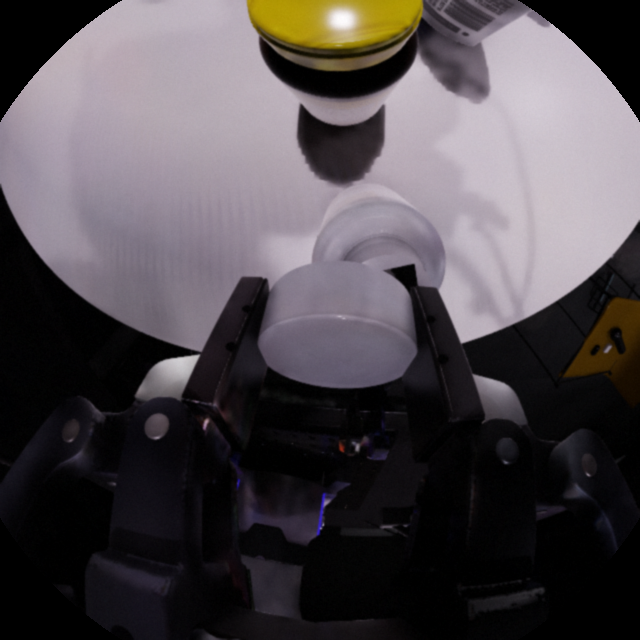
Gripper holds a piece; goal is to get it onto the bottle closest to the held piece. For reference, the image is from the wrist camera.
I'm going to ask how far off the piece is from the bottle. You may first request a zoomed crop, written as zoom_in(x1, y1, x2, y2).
zoom_in(130, 160, 430, 460)
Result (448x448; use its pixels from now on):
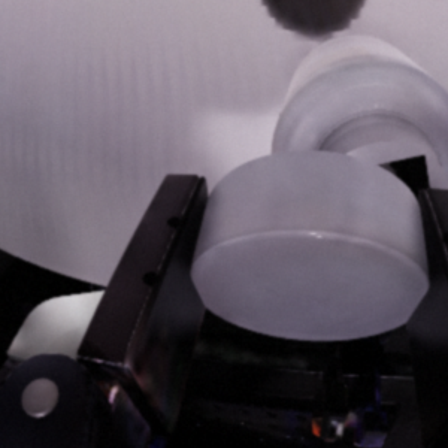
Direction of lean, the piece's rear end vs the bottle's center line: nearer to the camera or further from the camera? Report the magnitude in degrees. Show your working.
If it were straight, the piece would be seen about 34° from end-on
It's seen about 55° from end-on
Its rear end leans 55 - 34 = 21° further from the camera, so its leading end points nearer to the camera
Answer: further, 21°
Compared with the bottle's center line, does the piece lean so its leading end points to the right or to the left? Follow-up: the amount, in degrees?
right, 4°
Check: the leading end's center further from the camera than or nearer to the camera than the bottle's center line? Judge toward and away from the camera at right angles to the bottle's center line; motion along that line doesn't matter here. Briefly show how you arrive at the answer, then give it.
Leading end at [313, 229], bottle at [385, 207]
Gap along the axis ≈ 14.5 mm
Pushed straight on, it lands at [315, 191]
Its miss has a component of 23.5 px nearer to the camera
Scale that way ≈ 4.03 px/mm
Offset = 23.5 / 4.03 = 5.8 mm
Answer: nearer
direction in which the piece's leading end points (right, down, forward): [0.09, -0.83, 0.55]
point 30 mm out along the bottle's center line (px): [406, 307]
